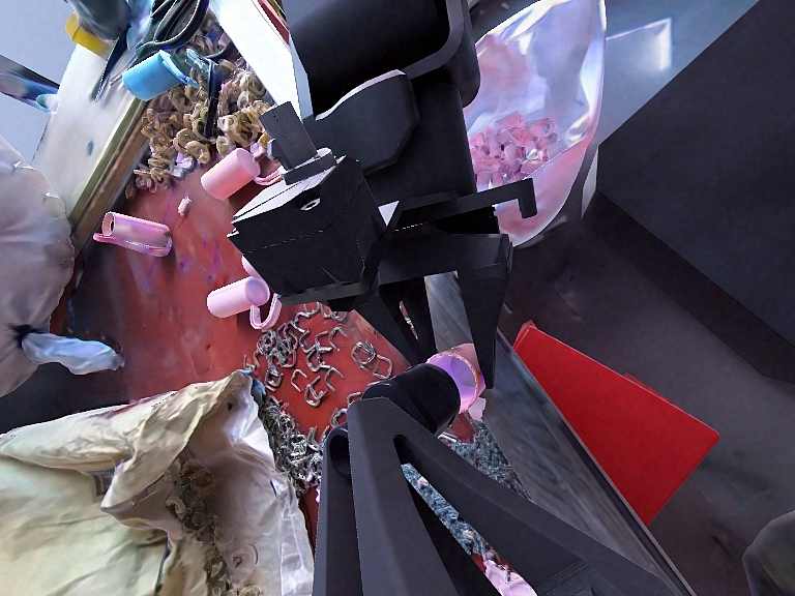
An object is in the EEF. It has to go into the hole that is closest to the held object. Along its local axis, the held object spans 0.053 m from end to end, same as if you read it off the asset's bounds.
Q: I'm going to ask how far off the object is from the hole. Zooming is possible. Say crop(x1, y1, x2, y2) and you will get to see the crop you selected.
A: crop(300, 280, 510, 490)
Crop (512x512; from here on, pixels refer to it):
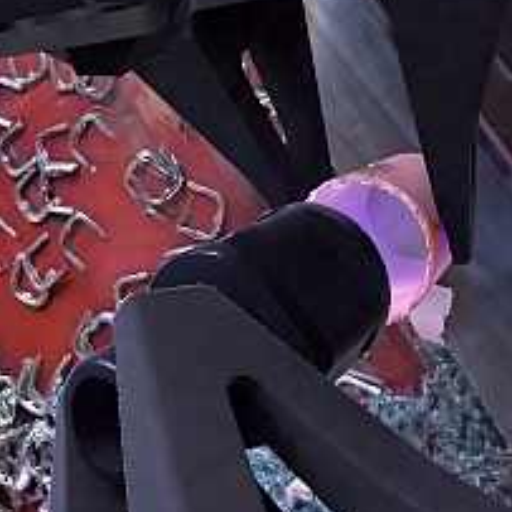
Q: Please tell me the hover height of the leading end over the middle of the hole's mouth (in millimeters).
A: 28.8
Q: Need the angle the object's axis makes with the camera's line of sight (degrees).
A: 33
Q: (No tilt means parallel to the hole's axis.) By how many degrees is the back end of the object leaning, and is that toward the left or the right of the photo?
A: 8°, toward the left.
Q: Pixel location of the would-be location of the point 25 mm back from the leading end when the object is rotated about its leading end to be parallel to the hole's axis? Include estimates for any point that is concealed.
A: [261, 321]
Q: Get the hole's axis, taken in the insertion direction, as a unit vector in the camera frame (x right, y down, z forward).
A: [0.42, 0.06, 0.90]
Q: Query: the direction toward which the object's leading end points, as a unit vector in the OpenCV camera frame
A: [0.55, -0.03, 0.84]
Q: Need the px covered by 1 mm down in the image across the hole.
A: 4.9
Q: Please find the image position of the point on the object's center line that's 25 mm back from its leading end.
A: [239, 333]
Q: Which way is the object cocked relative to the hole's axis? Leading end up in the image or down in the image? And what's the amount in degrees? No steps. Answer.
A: 5° up
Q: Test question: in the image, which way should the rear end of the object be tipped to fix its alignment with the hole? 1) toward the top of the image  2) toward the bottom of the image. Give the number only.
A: 1
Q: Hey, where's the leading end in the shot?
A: [317, 279]
